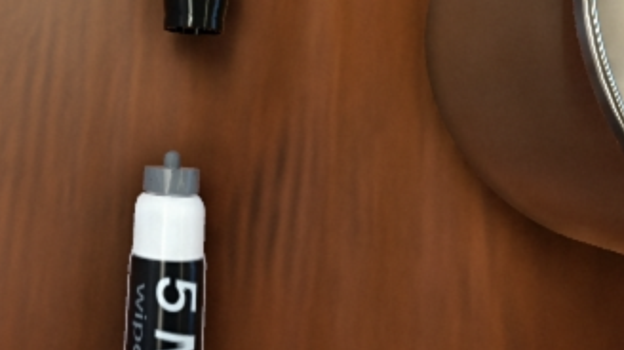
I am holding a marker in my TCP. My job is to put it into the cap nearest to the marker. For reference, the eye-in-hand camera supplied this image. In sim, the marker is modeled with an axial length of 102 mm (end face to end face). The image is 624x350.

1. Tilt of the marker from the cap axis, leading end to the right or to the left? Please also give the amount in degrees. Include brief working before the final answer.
Leading end at (172, 150)
30 mm back along its center line: (166, 287)
If it were straight, that would be at (164, 285)
The difference has a component of 2.5 px to the right
At about 4.37 px/mm, that's 2.5 / 4.37 = 0.6 mm
Its rear end leans asin(0.6 / 30) = 1° that way, so its leading end points to the left
Answer: Left, 1 degree
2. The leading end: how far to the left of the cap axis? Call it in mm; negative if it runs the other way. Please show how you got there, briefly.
Leading end at (172, 150), cap at (193, 31)
Gap along the axis ≈ 29.1 mm
Pushed straight in, it lands at (180, 30)
Its miss has a component of 13.0 px to the left
Scale that way ≈ 4.01 px/mm
Offset = 13.0 / 4.01 = 3.2 mm
Answer: 3.2
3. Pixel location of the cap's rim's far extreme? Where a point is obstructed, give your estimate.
(192, 34)
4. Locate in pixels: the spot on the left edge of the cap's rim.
(165, 29)
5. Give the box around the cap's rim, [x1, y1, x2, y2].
[165, 27, 220, 35]
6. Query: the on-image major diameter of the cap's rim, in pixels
55 px
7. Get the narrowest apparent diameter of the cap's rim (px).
7 px
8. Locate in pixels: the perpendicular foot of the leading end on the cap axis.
(186, 151)
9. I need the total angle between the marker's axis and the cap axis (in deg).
2 degrees
